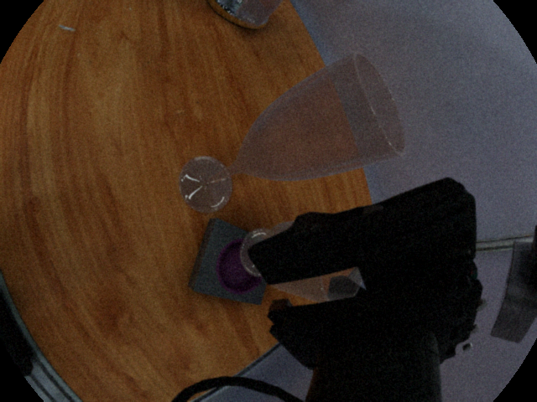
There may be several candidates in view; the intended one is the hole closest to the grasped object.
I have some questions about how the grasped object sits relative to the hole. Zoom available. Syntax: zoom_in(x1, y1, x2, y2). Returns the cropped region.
zoom_in(180, 200, 310, 330)
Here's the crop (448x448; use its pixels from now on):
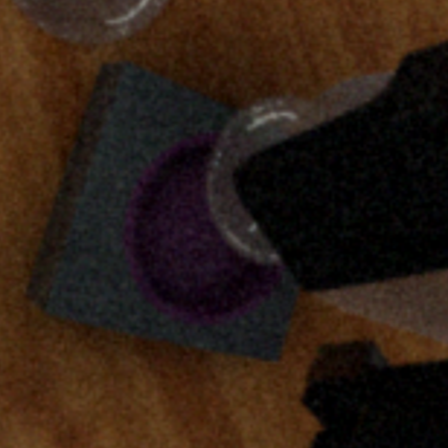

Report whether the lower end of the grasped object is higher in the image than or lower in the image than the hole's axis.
higher

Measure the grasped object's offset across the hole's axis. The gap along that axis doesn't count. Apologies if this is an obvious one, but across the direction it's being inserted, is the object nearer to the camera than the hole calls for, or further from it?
further

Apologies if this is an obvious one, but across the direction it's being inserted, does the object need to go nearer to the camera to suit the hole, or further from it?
nearer

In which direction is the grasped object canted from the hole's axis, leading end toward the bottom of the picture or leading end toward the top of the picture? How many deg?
up, 1°

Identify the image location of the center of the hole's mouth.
[215, 230]

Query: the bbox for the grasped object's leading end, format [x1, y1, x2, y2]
[204, 96, 344, 262]

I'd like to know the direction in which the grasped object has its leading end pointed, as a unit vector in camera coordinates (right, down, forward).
[-0.60, 0.11, 0.79]

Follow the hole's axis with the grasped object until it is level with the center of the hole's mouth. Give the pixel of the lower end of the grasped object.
[253, 176]

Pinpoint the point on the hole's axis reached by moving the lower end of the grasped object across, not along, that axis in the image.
[239, 237]
